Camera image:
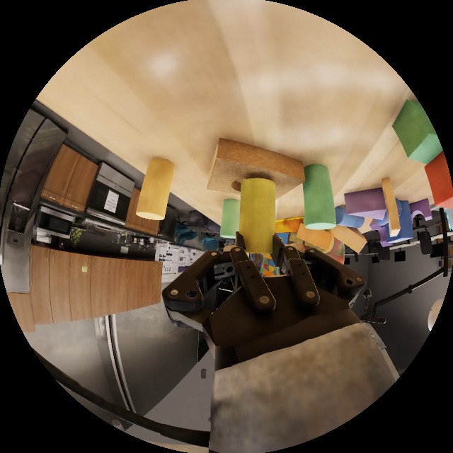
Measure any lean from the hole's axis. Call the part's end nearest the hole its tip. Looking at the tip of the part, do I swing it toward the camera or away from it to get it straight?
Away
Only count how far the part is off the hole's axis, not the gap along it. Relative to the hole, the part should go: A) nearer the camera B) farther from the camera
B
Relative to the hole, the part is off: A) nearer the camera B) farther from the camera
A
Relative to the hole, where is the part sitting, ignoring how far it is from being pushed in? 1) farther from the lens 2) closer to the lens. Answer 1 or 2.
2
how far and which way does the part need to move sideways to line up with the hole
12.8 mm left
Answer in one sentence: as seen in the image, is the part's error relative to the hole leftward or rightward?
Its error is rightward.
